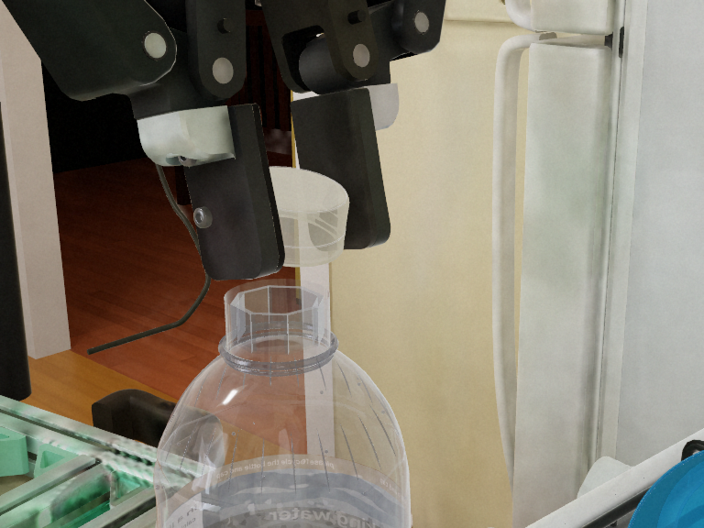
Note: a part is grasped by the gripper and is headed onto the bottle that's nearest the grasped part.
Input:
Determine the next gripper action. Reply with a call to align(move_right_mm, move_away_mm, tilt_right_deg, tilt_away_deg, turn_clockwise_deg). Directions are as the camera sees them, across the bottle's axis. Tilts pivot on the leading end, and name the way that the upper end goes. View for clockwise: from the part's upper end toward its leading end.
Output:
align(-2.4, -5.0, -9, 10, 0)
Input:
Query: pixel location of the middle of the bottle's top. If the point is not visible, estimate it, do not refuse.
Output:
(277, 299)
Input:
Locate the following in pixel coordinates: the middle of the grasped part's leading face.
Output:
(285, 239)
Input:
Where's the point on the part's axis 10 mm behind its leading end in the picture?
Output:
(291, 201)
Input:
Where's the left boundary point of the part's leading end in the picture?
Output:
(226, 232)
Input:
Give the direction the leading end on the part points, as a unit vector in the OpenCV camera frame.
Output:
[-0.16, 0.88, 0.44]
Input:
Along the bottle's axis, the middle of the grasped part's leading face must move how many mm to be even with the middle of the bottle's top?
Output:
13.2 mm
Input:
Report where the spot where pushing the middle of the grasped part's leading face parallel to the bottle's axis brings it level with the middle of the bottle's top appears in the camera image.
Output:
(287, 292)
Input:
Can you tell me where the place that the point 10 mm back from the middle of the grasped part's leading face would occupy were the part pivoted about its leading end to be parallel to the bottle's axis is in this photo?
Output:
(284, 198)
